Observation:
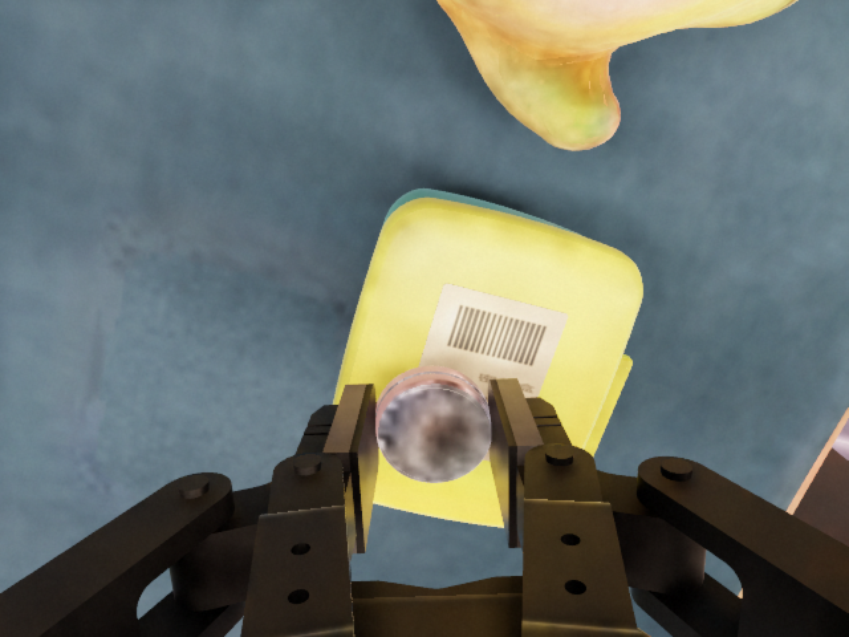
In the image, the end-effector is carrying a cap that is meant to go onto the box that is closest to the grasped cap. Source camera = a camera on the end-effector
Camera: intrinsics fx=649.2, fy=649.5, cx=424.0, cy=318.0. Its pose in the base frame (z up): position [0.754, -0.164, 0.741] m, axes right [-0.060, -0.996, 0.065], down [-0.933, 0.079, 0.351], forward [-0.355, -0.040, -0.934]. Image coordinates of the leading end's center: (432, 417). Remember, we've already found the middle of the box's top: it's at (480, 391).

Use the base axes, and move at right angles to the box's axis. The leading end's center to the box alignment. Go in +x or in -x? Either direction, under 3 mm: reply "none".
none
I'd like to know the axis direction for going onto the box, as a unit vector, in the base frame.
[0.00, 0.00, -1.00]
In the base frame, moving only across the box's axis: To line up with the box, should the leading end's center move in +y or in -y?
-y
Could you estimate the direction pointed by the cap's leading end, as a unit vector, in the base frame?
[-0.01, -0.07, -1.00]
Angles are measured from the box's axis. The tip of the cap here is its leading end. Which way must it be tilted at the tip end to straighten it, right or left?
left
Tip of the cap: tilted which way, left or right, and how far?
4° to the right
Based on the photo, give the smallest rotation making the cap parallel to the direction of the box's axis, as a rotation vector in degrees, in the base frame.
[4, -1, 0]
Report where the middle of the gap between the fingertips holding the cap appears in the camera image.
(432, 429)
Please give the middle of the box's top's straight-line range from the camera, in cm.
17.4 cm
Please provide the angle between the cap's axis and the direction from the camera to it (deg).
29°
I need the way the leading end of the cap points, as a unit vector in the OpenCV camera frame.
[0.00, -0.34, 0.94]
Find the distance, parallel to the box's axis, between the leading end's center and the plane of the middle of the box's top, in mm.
12 mm
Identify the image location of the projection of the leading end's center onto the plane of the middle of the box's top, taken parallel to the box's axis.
(428, 395)
